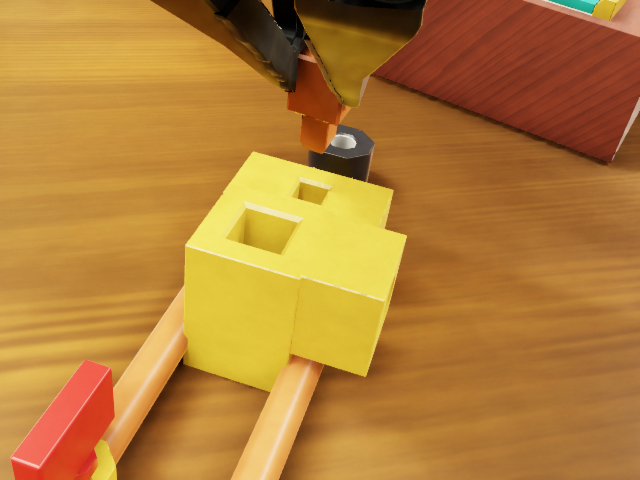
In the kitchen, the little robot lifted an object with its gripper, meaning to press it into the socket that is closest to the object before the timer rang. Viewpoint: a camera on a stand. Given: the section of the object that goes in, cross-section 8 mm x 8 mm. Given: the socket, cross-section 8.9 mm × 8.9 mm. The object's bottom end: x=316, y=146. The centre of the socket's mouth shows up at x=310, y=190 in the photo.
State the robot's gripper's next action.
Tilt the object's upper end 3 degrees further from the camera, pivoting on its leading end. Turn it 5 degrees anticlockwise, as seen from its upper end. Move the object 5.6 mm nearer to the camera. Then guide it straight in.
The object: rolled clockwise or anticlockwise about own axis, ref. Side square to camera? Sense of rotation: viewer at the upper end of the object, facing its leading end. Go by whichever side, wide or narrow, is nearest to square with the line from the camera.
Clockwise
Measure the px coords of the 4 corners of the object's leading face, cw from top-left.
x=310, y=137, x=332, y=144, x=323, y=156, x=300, y=148
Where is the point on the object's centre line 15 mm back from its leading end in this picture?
x=322, y=100
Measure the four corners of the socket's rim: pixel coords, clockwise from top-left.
x=299, y=177, x=331, y=186, x=322, y=204, x=289, y=195
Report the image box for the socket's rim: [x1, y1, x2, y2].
[289, 177, 331, 204]
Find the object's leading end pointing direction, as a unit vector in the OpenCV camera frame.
[-0.11, 0.74, 0.66]
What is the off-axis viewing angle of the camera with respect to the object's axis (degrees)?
56
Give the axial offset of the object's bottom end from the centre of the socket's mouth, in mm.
11.4
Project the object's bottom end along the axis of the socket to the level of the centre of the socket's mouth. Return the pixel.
x=311, y=180
